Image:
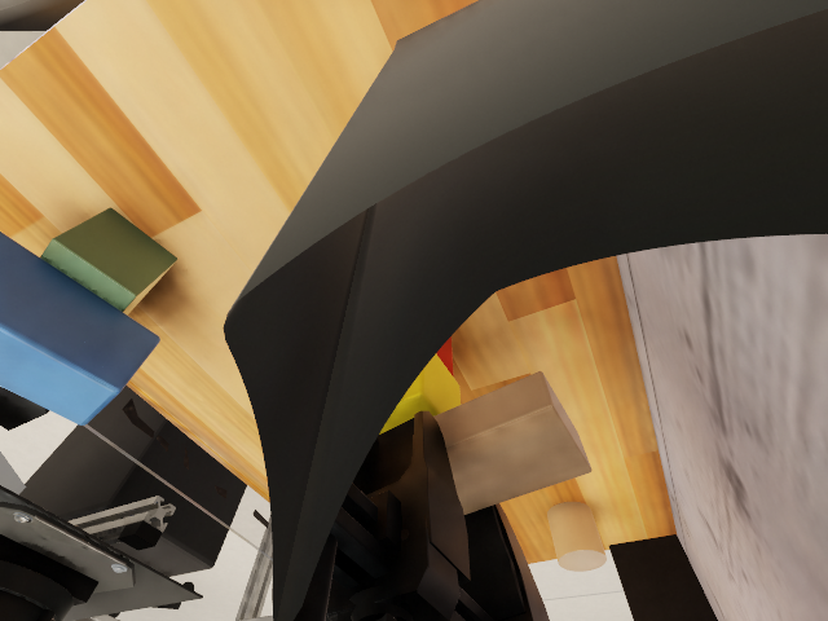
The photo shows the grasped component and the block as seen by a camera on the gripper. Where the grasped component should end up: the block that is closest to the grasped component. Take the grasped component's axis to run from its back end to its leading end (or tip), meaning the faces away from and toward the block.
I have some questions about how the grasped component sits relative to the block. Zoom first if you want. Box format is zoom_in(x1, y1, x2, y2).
zoom_in(270, 160, 720, 610)
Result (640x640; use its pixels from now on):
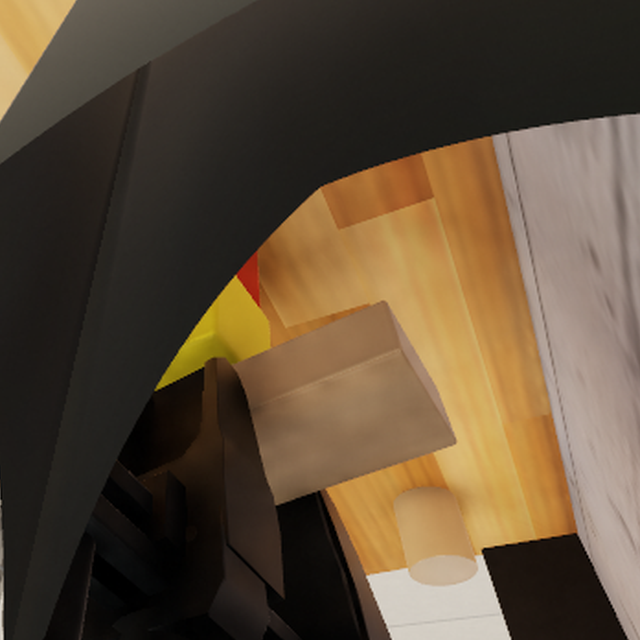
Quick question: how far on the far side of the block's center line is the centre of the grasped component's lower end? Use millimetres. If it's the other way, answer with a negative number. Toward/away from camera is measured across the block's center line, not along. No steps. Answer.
1.8
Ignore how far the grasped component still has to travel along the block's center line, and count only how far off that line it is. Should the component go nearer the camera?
Yes
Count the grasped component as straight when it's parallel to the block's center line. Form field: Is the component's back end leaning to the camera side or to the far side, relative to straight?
The back end leans 5° to the camera side.
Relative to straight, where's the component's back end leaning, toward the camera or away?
It's leaning toward the camera.
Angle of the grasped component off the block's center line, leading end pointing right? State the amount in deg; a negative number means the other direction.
0
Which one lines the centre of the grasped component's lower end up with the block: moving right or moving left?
Left
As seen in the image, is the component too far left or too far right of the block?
Too far right
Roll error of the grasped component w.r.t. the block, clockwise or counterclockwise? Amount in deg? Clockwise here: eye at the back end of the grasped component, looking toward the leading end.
Counterclockwise, 1 degree
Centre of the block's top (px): (191, 392)
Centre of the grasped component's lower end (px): (226, 419)
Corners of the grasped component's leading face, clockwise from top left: (37, 446), (384, 297), (437, 388), (109, 510)
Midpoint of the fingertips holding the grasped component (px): (233, 439)
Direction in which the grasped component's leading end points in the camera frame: [0.03, -0.50, 0.86]
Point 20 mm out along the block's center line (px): (185, 472)
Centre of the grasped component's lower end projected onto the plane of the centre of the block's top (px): (227, 398)
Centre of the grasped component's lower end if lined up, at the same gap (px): (190, 412)
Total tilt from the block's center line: 5 degrees
